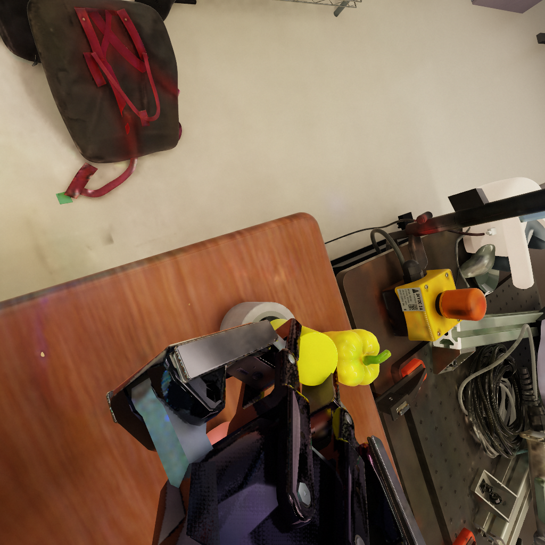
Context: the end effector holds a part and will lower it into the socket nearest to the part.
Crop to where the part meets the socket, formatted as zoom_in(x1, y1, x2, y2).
zoom_in(230, 270, 380, 420)
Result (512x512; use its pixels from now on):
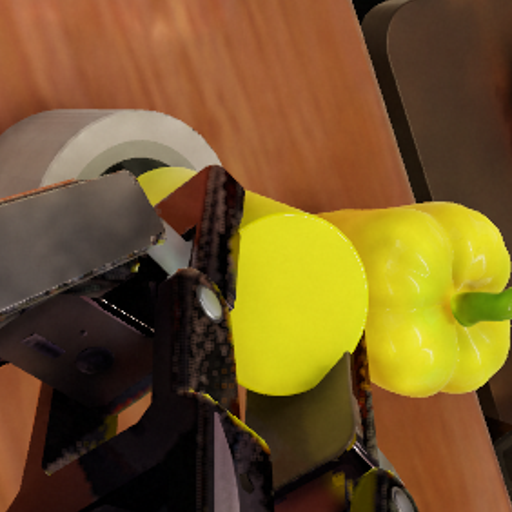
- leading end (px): (169, 235)
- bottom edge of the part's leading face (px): (153, 304)
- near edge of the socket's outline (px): (78, 215)
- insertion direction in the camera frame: [-0.50, 0.08, 0.86]
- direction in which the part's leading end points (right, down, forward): [-0.30, 0.02, 0.95]
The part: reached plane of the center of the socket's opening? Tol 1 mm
no
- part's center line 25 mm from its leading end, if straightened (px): (237, 249)
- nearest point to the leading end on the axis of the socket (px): (157, 231)
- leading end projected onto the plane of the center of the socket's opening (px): (151, 232)
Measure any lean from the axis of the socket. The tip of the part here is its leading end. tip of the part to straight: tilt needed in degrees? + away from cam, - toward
-11°
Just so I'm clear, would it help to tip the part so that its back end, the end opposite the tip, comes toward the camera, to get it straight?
No
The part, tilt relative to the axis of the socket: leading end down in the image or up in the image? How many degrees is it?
up, 6°
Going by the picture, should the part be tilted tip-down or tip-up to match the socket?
tip-down
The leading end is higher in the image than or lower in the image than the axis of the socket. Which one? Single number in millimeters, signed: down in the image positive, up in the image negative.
0.3
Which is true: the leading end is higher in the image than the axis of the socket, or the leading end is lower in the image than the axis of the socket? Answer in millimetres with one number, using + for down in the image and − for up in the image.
0.3
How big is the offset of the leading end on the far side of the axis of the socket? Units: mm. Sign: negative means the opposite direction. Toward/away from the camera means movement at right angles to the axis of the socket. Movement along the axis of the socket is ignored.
3.2
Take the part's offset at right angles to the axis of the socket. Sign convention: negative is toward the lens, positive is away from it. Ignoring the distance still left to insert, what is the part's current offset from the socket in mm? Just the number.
3.2
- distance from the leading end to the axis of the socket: 3.2 mm
